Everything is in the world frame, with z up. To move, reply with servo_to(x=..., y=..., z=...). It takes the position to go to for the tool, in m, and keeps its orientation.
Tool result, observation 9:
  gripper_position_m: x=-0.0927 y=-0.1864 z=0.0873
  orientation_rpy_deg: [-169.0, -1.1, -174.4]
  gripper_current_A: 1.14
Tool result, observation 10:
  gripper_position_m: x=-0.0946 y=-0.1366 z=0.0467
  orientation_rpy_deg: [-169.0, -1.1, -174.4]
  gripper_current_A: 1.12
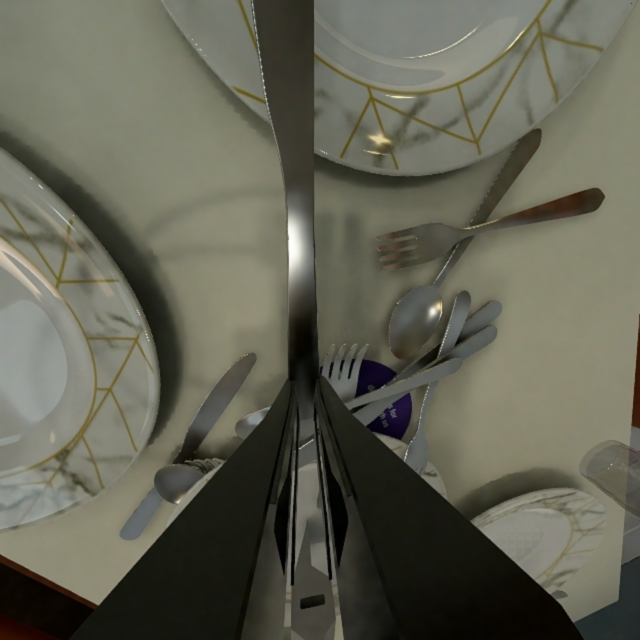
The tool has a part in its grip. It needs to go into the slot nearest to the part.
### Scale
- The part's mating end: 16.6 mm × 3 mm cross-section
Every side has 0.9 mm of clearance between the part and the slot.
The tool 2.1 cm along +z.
servo_to(x=-0.0946, y=-0.1366, z=0.0677)

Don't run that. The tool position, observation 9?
x=-0.0927 y=-0.1864 z=0.0873
